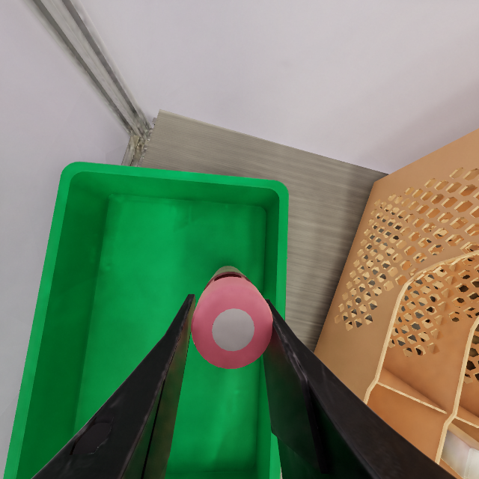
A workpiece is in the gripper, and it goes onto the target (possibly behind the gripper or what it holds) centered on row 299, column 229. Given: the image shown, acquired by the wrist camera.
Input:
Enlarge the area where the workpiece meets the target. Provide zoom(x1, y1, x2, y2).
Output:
zoom(160, 250, 290, 380)
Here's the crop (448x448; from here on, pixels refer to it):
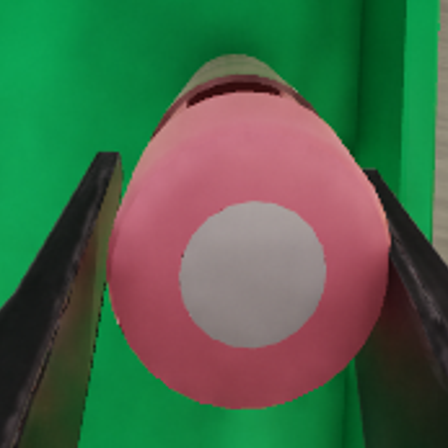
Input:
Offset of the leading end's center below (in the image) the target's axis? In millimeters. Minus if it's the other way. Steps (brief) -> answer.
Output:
Leading end at (245, 207), target at (241, 170)
Gap along the axis ≈ 15.2 mm
Pushed straight on, it lands at (243, 186)
Its miss has a component of 16.4 px toward the bottom of the picture
Scale that way ≈ 4.76 px/mm
Offset = 16.4 / 4.76 = 3.4 mm
Answer: 3.4
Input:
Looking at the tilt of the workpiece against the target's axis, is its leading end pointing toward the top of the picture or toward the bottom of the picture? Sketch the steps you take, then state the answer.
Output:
Leading end at (245, 207)
20 mm back along its center line: (251, 258)
If it were straight, that would be at (249, 244)
The difference has a component of 13.9 px toward the bottom of the picture
At about 6.62 px/mm, that's 13.9 / 6.62 = 2.1 mm
Its tail end leans asin(2.1 / 20) = 6° that way, so its leading end points toward the top of the picture
Answer: Up
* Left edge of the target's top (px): (143, 172)
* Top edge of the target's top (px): (241, 73)
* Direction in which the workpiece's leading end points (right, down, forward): [-0.10, 0.01, 1.00]
